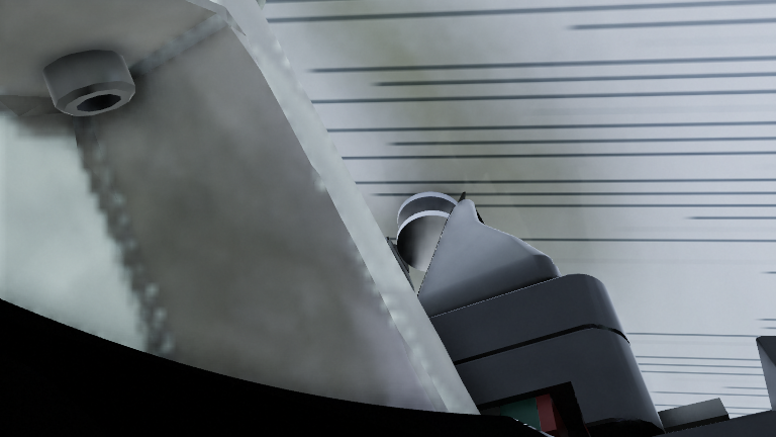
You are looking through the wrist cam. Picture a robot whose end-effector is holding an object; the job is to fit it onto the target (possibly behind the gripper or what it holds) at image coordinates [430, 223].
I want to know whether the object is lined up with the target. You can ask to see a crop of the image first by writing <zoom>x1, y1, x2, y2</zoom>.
<zoom>360, 150, 490, 280</zoom>
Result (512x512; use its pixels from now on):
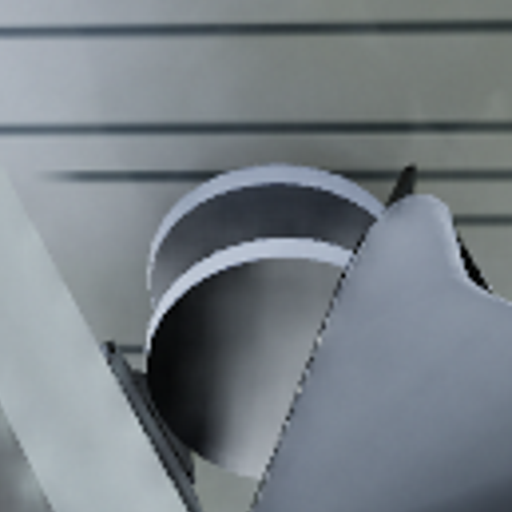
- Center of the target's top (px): x=279, y=287
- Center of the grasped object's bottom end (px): x=285, y=347
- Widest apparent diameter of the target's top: 263 px
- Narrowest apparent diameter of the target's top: 201 px
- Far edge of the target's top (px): x=277, y=386
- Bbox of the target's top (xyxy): [149, 181, 411, 385]
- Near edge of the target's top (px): x=281, y=180
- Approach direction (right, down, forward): [0.08, -0.63, 0.78]
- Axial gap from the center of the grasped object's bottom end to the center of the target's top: 10 mm
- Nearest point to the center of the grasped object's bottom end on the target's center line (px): x=277, y=372
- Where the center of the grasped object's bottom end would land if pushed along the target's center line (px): x=287, y=262
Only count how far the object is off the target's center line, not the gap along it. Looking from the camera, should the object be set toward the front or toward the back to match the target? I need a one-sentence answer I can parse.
It should be set toward the back.
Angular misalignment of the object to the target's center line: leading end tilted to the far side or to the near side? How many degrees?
5° to the far side
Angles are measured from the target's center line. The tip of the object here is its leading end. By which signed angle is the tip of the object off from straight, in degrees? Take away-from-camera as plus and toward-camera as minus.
+5°
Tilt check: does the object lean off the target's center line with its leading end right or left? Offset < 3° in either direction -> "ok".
ok
